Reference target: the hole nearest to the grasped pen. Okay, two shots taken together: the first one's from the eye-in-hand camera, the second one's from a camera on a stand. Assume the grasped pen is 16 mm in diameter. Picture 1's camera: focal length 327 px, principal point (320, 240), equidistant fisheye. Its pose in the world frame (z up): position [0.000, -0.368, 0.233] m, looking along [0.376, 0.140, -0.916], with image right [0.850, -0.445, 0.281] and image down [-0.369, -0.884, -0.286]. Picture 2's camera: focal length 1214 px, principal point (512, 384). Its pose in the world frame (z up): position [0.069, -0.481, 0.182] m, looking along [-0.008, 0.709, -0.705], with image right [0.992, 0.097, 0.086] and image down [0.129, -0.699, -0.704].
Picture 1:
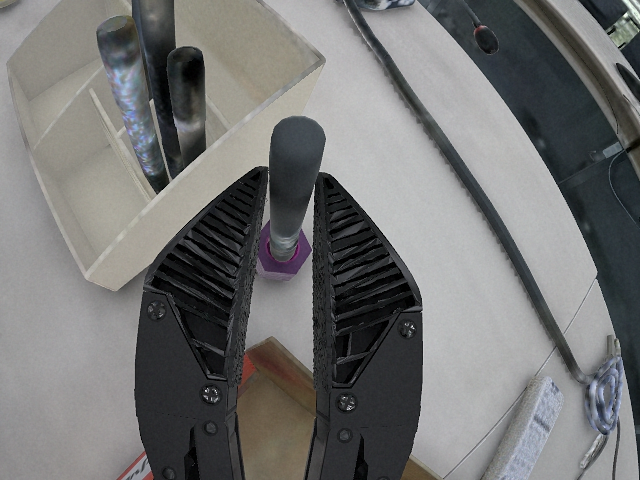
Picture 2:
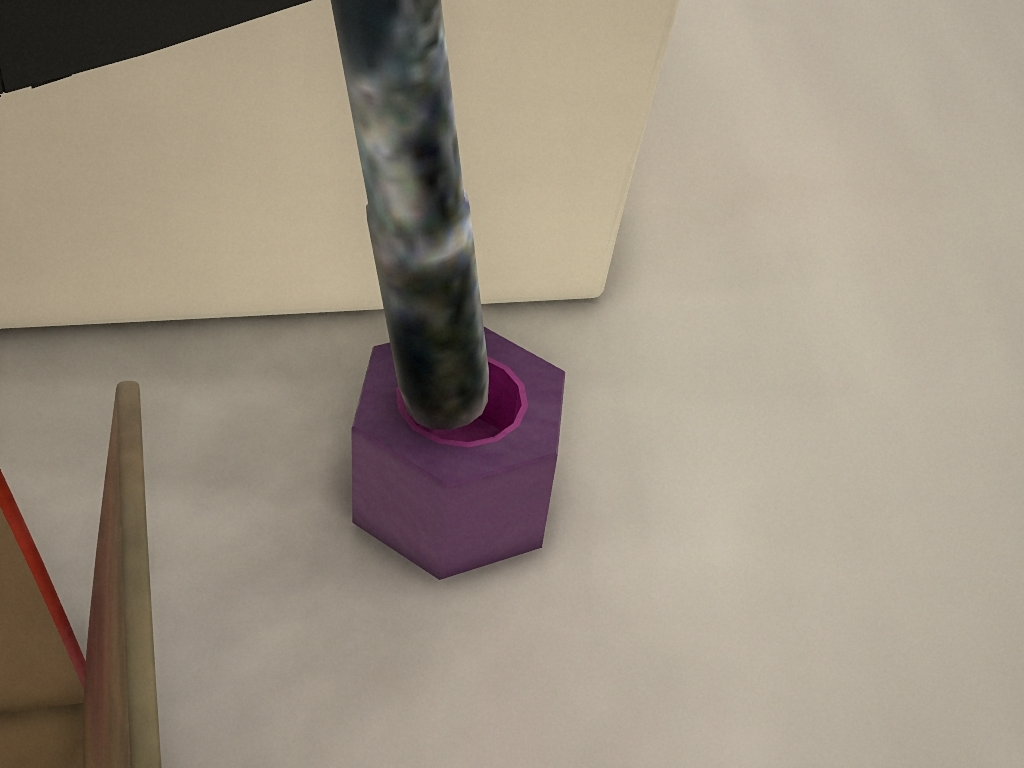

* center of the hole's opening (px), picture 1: (282, 246)
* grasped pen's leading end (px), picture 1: (282, 251)
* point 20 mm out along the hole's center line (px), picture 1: (288, 237)
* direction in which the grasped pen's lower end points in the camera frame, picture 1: [-0.14, 0.23, 0.96]
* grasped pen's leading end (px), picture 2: (447, 404)
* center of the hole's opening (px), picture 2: (462, 397)
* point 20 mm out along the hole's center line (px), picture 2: (469, 314)
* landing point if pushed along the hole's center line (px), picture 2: (447, 409)
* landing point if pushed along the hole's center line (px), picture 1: (281, 252)
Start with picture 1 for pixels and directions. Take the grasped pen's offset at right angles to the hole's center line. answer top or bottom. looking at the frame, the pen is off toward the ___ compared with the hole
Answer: bottom
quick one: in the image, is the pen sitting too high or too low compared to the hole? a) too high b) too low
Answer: b
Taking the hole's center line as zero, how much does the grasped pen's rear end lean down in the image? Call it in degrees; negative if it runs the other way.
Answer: 4
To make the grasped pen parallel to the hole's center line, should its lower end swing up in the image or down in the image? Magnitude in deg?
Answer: down, 4°
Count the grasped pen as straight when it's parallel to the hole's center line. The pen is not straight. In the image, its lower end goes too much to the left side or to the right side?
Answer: right
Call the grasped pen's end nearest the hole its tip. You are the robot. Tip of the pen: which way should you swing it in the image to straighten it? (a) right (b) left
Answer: b
